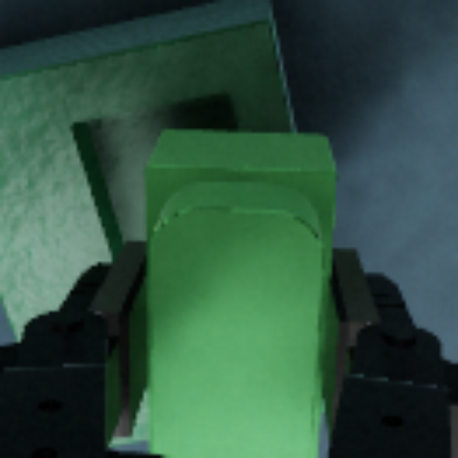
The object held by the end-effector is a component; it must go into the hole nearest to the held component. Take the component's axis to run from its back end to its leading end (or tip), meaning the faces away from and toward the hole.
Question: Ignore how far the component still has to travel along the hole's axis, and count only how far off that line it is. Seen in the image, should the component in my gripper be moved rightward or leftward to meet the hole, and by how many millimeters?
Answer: Leftward, 12 mm

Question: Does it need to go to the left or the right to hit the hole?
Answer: left

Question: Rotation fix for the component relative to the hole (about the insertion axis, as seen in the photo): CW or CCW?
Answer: CCW

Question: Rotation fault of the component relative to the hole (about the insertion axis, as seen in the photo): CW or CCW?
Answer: CW

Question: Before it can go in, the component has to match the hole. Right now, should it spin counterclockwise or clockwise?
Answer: counterclockwise

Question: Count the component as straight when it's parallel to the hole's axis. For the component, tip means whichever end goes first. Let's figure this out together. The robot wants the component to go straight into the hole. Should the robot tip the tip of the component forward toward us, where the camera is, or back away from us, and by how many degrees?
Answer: Forward toward us, 4 degrees.

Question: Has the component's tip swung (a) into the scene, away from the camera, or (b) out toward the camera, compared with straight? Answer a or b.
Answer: a

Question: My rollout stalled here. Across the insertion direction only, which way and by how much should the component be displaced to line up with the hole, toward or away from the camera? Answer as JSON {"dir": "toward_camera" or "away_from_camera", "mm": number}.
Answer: {"dir": "away_from_camera", "mm": 3}

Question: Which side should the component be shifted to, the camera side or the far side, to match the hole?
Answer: The far side, 3 mm.
